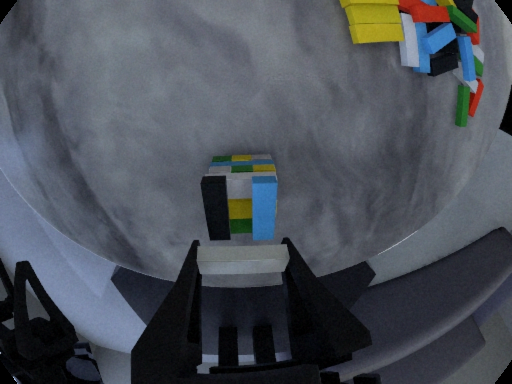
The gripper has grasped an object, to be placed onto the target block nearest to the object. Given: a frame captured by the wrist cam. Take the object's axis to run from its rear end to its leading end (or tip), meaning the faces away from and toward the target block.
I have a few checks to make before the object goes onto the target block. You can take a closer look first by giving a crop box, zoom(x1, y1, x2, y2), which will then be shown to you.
zoom(170, 170, 320, 320)
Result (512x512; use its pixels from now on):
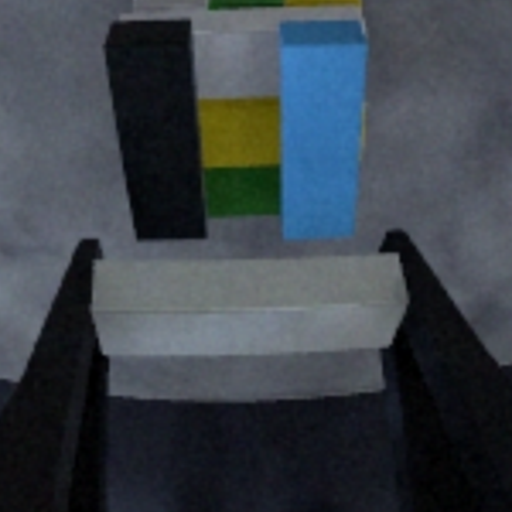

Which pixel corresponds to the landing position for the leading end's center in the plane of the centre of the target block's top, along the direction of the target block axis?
(241, 137)

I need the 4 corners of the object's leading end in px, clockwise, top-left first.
(94, 258), (398, 251), (381, 299), (105, 307)

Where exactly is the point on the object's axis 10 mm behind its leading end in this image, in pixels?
(250, 333)

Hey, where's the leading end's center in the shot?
(246, 283)

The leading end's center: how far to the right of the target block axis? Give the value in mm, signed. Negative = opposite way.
+0.2

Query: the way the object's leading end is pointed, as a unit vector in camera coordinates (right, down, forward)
[-0.10, -0.67, 0.74]

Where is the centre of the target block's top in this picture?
(240, 139)

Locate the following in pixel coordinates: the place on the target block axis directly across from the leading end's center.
(245, 284)

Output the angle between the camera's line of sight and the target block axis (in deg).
37

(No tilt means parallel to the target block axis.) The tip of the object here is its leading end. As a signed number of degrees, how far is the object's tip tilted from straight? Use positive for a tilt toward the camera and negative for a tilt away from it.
+10°

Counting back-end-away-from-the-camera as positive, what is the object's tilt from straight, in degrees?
10 degrees

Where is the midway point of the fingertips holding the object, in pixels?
(243, 252)

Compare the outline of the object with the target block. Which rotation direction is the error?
Clockwise

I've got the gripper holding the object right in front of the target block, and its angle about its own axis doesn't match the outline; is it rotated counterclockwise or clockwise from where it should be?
It's rotated 4° clockwise from where it should be.

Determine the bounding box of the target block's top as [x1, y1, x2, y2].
[198, 106, 280, 169]
